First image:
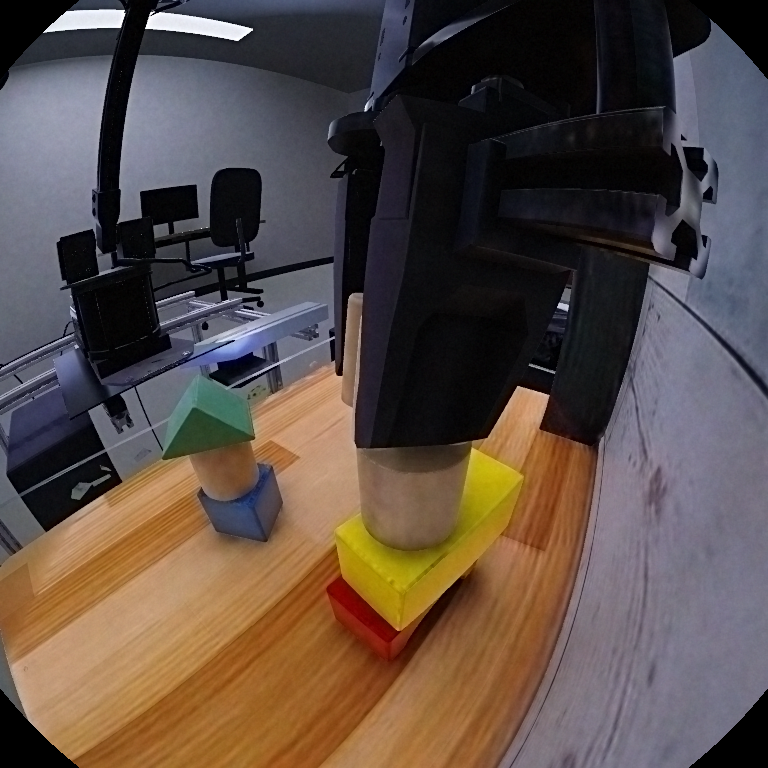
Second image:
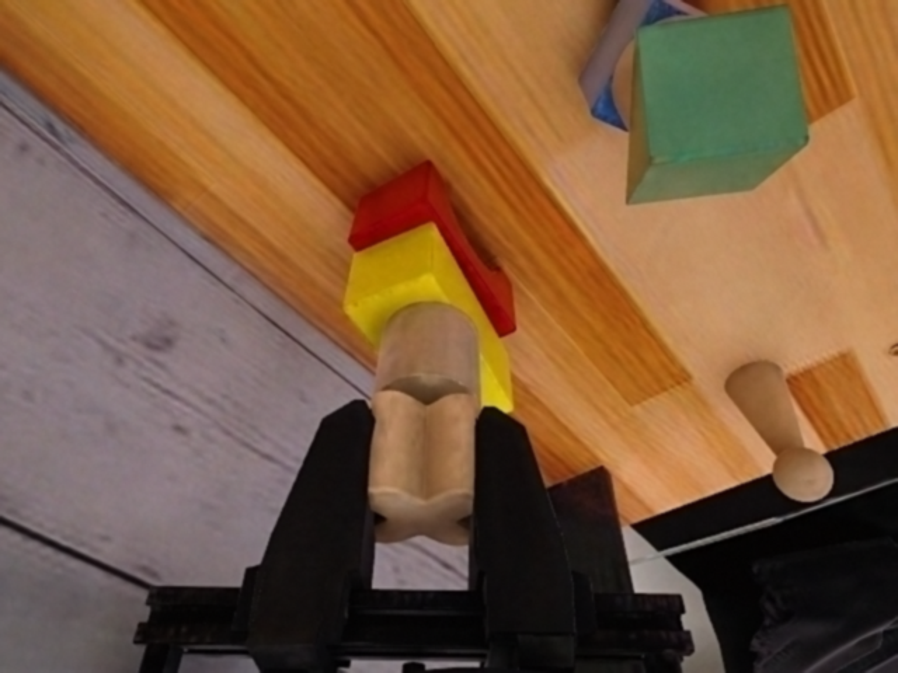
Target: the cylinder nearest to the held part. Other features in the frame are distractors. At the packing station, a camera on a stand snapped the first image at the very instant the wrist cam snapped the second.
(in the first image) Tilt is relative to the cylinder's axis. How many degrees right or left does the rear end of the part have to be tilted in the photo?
7° left.
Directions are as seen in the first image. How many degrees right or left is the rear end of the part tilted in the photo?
7° right.
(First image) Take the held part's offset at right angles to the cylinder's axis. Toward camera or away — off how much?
1.1 mm toward the camera.
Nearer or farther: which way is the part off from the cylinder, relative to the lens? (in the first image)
Nearer
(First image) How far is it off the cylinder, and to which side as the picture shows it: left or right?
2.9 mm to the left
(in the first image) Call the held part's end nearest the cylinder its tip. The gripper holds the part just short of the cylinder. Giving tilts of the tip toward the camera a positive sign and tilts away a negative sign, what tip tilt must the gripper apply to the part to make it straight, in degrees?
-3°
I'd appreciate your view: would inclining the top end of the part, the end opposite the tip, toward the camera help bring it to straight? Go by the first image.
Yes
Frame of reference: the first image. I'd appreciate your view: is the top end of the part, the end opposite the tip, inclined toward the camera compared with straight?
No
